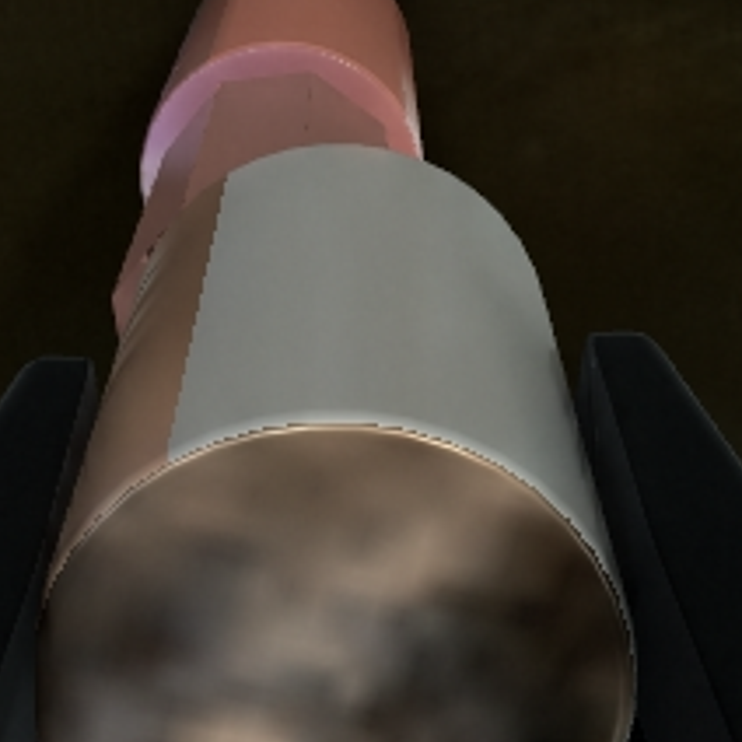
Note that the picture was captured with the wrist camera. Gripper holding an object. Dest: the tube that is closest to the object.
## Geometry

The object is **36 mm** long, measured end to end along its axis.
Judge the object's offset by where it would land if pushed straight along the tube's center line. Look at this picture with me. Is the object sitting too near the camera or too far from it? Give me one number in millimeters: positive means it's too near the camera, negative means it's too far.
+4 mm
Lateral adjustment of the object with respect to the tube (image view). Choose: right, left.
Left
